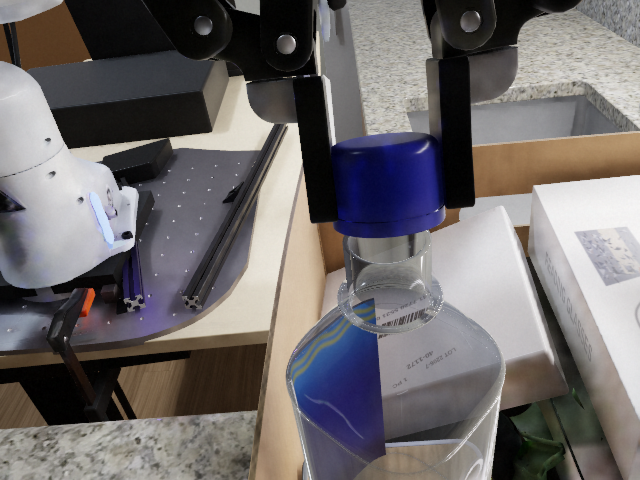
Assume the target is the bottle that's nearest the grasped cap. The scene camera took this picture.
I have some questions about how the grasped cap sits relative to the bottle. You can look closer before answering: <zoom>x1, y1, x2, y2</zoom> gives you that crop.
<zoom>270, 120, 480, 330</zoom>
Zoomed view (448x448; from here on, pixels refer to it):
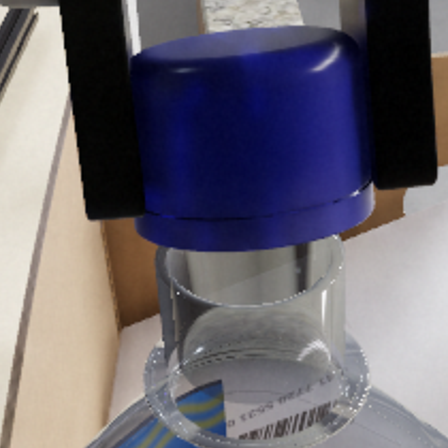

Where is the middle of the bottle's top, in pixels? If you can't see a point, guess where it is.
[248, 254]

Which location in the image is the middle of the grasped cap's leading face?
[252, 215]

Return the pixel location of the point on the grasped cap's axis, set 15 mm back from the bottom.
[242, 100]

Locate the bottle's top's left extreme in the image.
[153, 259]

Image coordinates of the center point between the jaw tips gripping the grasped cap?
[249, 185]

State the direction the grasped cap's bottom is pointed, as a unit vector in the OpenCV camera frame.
[0.12, 0.95, 0.30]

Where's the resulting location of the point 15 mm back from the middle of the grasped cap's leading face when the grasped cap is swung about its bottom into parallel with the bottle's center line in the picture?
[247, 112]

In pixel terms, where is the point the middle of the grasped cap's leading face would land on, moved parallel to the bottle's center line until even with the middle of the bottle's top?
[254, 261]

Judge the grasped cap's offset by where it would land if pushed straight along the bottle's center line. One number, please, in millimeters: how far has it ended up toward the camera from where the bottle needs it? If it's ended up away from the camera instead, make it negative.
+2 mm

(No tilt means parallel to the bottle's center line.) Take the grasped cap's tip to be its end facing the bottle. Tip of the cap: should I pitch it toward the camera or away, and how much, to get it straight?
Away, 17.6°

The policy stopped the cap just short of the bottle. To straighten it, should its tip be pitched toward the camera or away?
Its tip should be pitched away from the camera.
